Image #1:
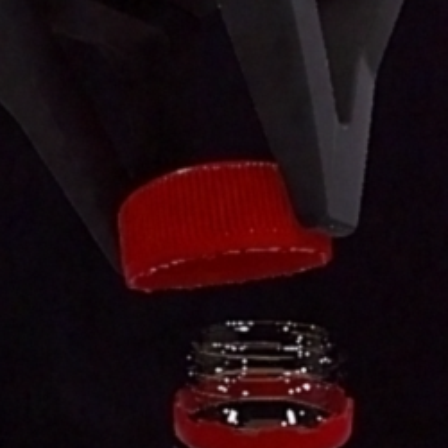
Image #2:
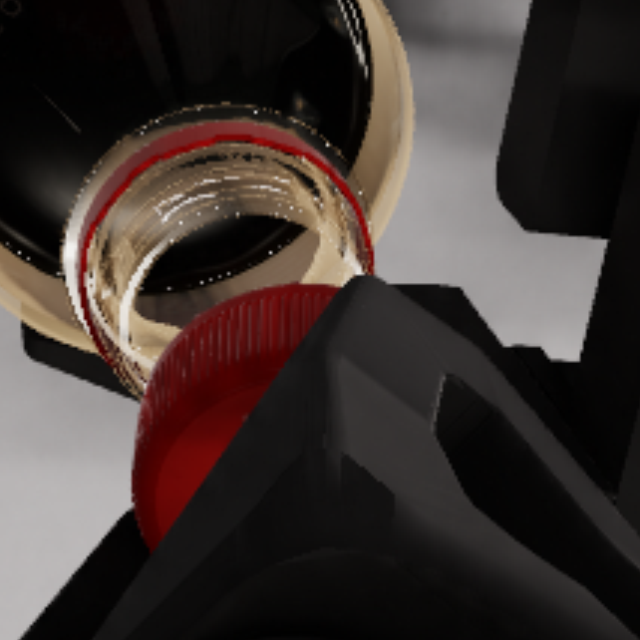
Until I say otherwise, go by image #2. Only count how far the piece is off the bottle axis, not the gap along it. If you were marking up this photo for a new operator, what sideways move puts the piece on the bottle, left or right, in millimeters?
Left, 2 mm
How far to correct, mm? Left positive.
2 mm
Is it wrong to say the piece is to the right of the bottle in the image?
No
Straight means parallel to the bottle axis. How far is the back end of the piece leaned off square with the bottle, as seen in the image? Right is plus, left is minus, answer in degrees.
-12°
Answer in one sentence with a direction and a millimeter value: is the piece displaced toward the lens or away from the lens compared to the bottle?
It is displaced 7 mm away from the lens.
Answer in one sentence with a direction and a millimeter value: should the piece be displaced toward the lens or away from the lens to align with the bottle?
It should be displaced 7 mm toward the lens.
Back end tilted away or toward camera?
away
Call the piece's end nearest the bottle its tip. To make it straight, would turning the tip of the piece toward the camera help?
No
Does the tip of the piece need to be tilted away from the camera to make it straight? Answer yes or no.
yes
